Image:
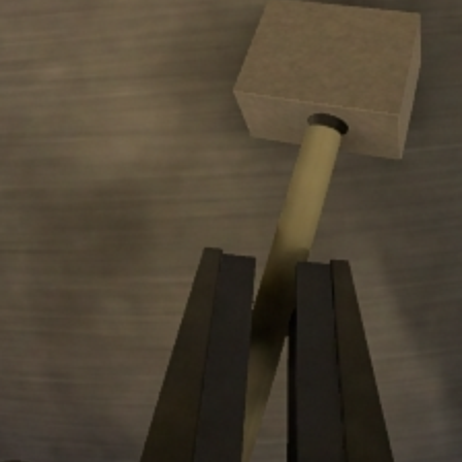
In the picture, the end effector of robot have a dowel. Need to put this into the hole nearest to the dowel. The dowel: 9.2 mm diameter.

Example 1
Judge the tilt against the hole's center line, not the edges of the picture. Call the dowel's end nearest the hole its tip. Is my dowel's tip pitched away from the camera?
No.
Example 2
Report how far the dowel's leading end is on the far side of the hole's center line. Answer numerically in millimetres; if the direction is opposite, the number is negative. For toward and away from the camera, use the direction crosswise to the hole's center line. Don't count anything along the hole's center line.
-3
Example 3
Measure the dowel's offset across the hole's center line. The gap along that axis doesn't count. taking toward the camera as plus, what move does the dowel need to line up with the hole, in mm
-3 mm
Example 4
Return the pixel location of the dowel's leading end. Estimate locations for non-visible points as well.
(324, 131)
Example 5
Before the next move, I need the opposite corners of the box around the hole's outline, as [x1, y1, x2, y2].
[307, 112, 348, 136]
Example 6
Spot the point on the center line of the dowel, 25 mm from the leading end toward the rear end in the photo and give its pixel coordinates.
(298, 222)
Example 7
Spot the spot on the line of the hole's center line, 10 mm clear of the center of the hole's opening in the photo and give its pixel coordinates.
(318, 157)
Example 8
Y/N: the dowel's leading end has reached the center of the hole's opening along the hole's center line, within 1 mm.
no
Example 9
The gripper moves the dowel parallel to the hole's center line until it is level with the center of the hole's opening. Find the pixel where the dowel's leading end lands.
(327, 119)
